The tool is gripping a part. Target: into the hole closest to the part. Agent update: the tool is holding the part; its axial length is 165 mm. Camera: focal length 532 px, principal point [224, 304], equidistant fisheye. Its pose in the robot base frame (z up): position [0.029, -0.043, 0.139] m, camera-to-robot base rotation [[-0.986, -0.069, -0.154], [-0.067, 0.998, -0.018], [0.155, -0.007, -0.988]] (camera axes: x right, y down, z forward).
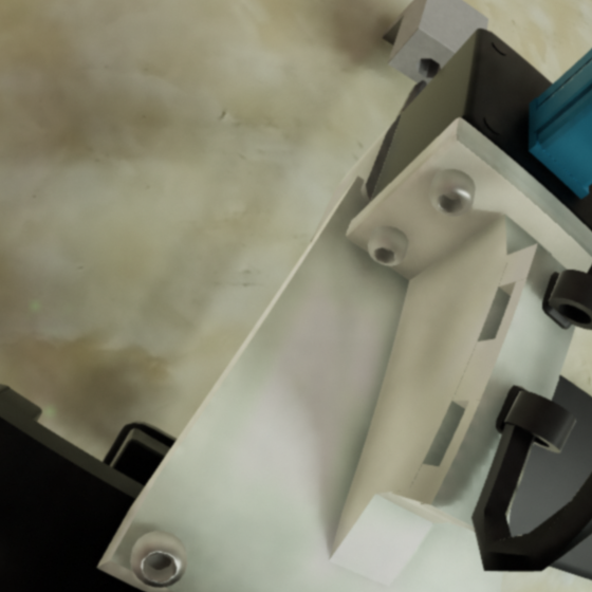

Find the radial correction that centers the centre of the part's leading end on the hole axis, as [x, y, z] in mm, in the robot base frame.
[0.4, -0.7, 2.1]
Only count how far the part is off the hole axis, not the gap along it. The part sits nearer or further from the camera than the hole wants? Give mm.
Further, 2.3 mm.
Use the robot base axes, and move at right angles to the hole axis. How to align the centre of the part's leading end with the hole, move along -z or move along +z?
+z
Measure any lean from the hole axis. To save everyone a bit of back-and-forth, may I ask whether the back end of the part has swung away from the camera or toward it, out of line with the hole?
Away
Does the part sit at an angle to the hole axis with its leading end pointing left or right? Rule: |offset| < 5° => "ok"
Right
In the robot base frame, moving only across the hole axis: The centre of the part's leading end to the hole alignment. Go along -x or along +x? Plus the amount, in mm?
0.4 mm +x
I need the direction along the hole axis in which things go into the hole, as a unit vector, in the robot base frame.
[-0.38, -0.90, -0.24]
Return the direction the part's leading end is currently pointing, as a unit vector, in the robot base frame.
[-0.45, -0.89, 0.04]
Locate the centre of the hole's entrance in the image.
[428, 68]
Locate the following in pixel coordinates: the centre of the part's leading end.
[424, 82]
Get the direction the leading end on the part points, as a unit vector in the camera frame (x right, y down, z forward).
[0.51, -0.86, 0.05]
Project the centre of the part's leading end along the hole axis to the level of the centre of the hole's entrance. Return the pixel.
[426, 72]
